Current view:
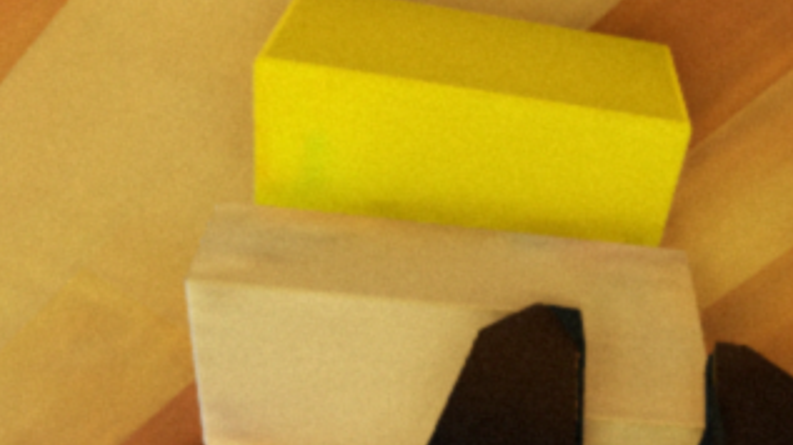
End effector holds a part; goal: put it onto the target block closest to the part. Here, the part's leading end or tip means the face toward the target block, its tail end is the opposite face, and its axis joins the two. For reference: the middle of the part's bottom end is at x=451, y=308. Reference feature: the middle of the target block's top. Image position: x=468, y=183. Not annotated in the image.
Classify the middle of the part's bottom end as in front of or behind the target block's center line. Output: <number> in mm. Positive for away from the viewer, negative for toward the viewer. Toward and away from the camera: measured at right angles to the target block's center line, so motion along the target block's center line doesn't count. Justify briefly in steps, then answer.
Leading end at x=451, y=308, target block at x=468, y=183
Gap along the axis ≈ 18.4 mm
Pushed straight on, it lands at x=461, y=230
Its miss has a component of 47.6 px away from the viewer
Scale that way ≈ 5.76 px/mm
Offset = 47.6 / 5.76 = 8.3 mm
=> 8.3
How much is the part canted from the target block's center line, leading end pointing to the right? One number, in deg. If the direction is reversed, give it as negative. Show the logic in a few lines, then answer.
Leading end at x=451, y=308
10 mm back along its center line: x=446, y=364
If it were straight, that would be at x=445, y=359
The difference has a component of 1.6 px to the right
At about 8.19 px/mm, that's 1.6 / 8.19 = 0.2 mm
Its tail end leans asin(0.2 / 10) = 1° that way, so its leading end points to the left
=> -1
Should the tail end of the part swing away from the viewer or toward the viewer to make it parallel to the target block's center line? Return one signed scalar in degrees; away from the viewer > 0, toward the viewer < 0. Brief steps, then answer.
Leading end at x=451, y=308
10 mm back along its center line: x=446, y=364
If it were straight, that would be at x=445, y=359
The difference has a component of 5.1 px away from the viewer
At about 6.07 px/mm, that's 5.1 / 6.07 = 0.8 mm
Its tail end leans asin(0.8 / 10) = 5° that way, so its leading end points toward the viewer
=> -5
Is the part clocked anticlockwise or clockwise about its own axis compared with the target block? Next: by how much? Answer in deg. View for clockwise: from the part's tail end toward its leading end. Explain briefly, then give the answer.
Across its leading end, its midline runs from x=225, y=287 to x=662, y=328
Matched to the target block, that would run from x=225, y=283 to x=661, y=331
So it's rolled about 1° anticlockwise
=> Anticlockwise, 1°
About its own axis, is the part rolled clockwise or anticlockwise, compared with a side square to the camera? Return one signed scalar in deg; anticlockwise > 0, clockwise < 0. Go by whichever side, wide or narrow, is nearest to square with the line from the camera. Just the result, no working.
-1
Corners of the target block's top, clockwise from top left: x=250, y=56, x=696, y=126, x=649, y=289, x=251, y=237
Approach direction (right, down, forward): [-0.05, -0.56, 0.83]
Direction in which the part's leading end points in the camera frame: [-0.05, -0.63, 0.78]
